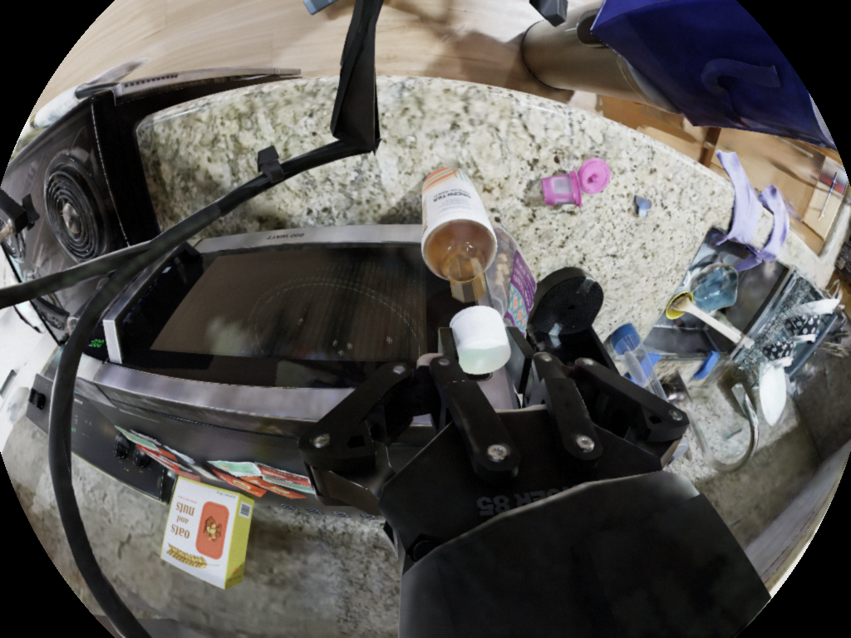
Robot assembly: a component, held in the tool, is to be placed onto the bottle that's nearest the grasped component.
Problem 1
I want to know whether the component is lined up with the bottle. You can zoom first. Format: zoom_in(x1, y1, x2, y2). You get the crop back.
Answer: zoom_in(380, 230, 570, 420)
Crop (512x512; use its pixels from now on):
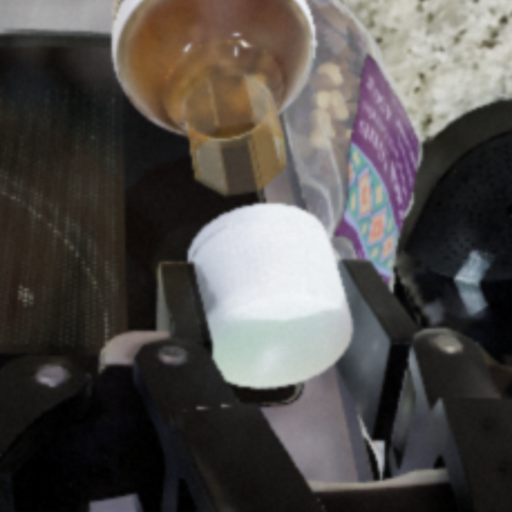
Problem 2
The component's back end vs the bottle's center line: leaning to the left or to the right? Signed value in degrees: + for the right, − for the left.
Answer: -1
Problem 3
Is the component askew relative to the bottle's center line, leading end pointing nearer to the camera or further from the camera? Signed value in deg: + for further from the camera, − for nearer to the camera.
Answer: -3
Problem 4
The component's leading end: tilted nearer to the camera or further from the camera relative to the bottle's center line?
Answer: nearer
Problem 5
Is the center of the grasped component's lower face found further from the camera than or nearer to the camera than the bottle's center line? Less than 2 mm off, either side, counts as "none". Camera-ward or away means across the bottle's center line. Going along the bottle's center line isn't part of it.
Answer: nearer
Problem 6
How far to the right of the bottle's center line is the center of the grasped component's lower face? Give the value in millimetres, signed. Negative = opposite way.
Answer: -0.1
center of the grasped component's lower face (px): (258, 255)
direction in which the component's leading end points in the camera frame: [-0.01, -0.73, 0.69]
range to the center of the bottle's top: 21.4 cm
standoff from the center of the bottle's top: 44.0 mm
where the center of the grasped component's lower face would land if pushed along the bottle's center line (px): (233, 133)
